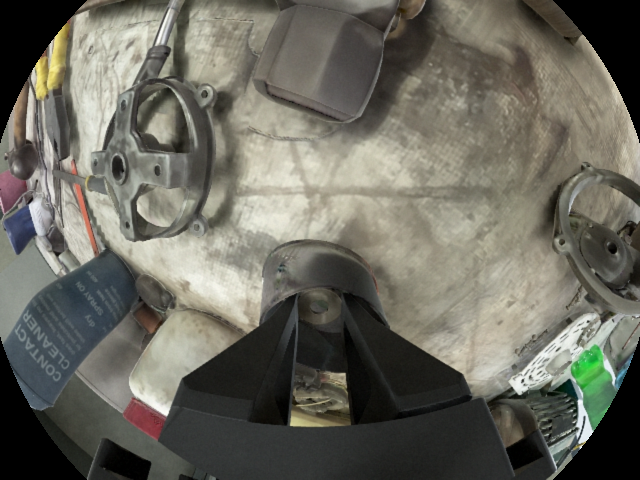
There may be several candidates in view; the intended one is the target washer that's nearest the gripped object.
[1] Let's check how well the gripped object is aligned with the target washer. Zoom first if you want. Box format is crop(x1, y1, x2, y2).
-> crop(250, 190, 400, 340)
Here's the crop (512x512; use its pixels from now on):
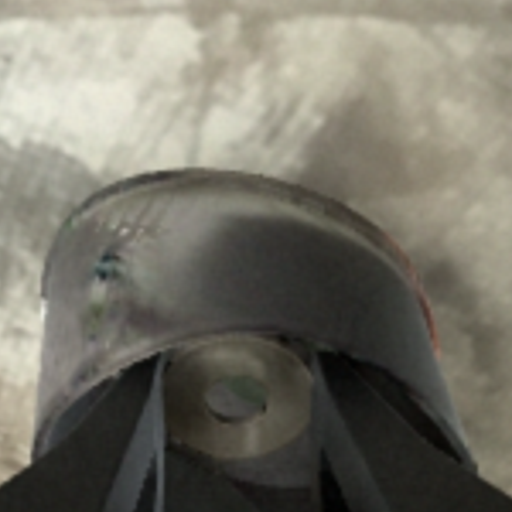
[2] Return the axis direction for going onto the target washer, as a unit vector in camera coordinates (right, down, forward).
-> [0.15, -0.49, 0.86]
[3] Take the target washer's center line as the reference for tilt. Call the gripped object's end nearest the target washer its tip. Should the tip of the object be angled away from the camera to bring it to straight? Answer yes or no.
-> no
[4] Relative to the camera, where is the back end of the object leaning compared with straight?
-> Toward the camera
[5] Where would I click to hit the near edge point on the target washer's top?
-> (292, 305)
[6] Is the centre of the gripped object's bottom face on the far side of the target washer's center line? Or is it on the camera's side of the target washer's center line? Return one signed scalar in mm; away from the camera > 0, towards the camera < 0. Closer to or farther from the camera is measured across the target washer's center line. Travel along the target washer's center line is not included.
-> -12
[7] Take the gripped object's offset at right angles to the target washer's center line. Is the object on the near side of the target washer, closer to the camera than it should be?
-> Yes
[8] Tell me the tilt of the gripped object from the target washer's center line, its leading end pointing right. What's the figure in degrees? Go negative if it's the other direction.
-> -9
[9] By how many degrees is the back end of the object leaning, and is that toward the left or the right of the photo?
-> 9°, toward the right.
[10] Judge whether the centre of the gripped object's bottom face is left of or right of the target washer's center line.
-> left
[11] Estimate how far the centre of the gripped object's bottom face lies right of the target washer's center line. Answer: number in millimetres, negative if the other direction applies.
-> -6
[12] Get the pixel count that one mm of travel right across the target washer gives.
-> 5.6
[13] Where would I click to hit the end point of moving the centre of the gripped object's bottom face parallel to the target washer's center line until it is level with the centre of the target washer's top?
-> (255, 304)
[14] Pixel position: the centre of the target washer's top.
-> (281, 360)
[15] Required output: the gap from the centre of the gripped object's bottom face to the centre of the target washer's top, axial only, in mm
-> 21
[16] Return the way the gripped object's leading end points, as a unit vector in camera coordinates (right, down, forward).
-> [-0.02, -0.37, 0.93]
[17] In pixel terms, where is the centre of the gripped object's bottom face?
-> (236, 393)
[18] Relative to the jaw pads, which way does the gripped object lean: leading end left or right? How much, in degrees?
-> Can't tell exactly from this view: somewhere between 23 degrees left and 36 degrees right. A closer look or another angle would help.
